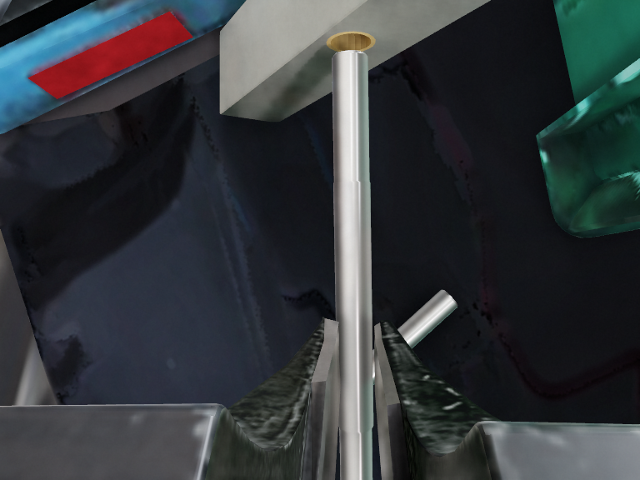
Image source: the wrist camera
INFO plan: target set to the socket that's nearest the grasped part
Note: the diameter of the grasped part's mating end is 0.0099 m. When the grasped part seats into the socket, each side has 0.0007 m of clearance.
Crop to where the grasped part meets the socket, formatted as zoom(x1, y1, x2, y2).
zoom(190, 20, 410, 240)
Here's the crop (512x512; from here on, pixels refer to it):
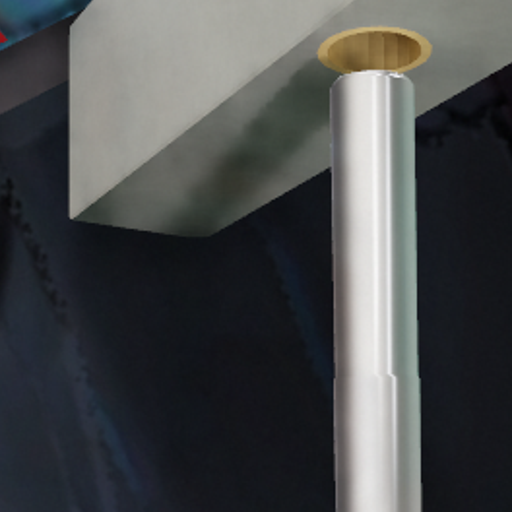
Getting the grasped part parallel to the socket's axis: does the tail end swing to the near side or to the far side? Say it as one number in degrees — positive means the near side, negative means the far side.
7.0
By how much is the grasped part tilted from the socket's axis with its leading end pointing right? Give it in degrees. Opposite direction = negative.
-0.2
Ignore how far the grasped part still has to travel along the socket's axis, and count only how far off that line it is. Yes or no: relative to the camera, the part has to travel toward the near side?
No
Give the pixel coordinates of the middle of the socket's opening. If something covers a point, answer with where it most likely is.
[374, 52]
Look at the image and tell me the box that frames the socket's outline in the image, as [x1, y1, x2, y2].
[327, 31, 421, 72]
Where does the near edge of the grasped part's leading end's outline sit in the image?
[371, 67]
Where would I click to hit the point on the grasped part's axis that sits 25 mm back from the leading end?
[375, 294]
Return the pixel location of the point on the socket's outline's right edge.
[422, 50]
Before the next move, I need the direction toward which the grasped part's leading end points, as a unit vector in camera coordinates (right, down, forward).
[-0.02, -1.00, -0.06]
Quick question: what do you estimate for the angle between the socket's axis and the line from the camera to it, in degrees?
66.0°
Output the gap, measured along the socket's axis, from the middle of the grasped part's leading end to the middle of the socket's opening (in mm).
4.9 mm
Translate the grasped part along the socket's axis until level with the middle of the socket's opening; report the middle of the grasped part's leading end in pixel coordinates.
[371, 40]
